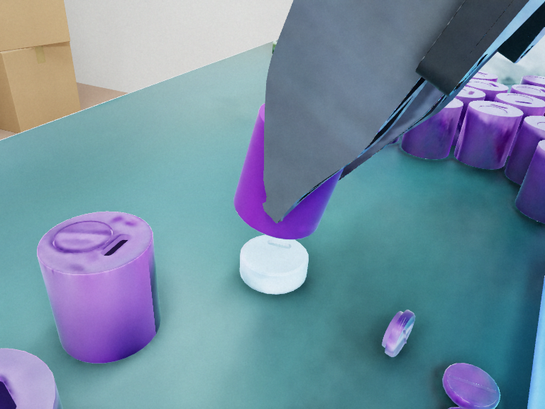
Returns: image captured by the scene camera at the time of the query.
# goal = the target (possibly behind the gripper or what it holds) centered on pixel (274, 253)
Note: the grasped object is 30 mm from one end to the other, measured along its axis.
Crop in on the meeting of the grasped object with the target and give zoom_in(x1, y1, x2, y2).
zoom_in(160, 170, 350, 360)
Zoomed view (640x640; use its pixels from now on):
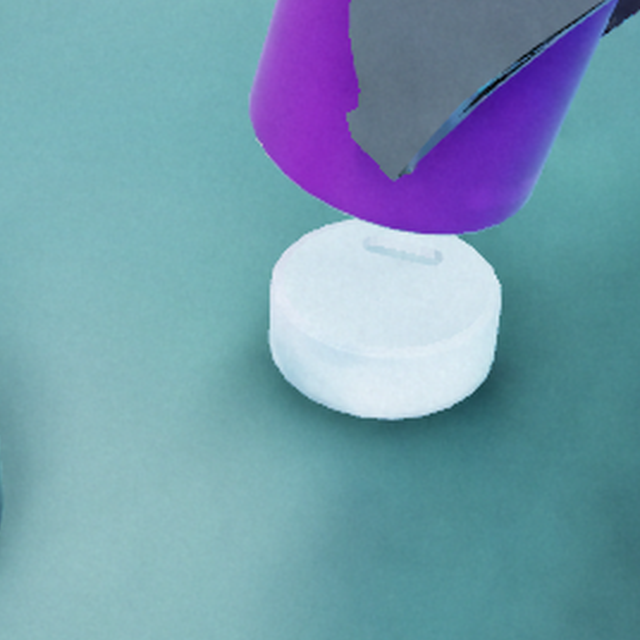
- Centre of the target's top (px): [386, 281]
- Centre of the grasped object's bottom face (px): [393, 135]
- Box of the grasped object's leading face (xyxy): [247, 47, 534, 237]
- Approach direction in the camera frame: [-0.06, 0.86, 0.51]
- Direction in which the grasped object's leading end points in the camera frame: [-0.28, 0.78, 0.56]
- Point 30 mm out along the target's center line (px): [408, 10]
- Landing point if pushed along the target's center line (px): [380, 295]
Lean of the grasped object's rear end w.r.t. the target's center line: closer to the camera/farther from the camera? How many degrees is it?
Closer, 4°
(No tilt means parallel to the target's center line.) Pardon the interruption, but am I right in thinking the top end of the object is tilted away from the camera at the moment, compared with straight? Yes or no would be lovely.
No
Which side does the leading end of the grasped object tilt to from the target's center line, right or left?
Left
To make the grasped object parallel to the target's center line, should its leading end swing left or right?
Right
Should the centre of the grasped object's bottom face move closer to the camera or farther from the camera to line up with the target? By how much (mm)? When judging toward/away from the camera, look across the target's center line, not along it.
Farther, 2.4 mm
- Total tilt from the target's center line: 13°
